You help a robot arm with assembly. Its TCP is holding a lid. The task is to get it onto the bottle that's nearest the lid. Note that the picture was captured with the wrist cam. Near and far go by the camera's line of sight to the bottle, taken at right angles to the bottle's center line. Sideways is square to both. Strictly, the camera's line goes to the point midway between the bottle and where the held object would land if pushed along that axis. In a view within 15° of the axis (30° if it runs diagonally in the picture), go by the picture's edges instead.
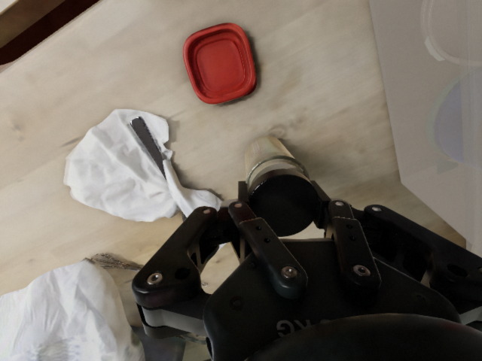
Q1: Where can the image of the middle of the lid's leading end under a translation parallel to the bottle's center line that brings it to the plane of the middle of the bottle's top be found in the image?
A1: [279, 197]

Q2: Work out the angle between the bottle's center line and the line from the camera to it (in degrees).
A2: 28°

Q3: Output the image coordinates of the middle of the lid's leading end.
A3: [280, 200]

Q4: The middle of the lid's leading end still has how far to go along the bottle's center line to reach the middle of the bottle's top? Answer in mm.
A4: 4 mm

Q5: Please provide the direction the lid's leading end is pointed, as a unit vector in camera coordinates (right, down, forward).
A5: [-0.01, -0.40, 0.92]

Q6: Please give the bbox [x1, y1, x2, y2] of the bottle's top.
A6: [249, 163, 309, 217]

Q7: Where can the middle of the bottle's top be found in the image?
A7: [279, 192]

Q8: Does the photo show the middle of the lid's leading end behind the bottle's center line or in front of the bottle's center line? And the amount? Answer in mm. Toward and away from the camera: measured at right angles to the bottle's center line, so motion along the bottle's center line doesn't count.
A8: behind, 5 mm

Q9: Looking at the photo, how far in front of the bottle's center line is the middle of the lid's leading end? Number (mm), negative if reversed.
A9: -5

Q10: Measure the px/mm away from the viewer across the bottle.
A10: 1.2

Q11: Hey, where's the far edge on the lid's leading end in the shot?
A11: [290, 225]

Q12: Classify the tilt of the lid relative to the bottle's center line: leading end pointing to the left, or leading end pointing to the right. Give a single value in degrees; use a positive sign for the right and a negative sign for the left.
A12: 0
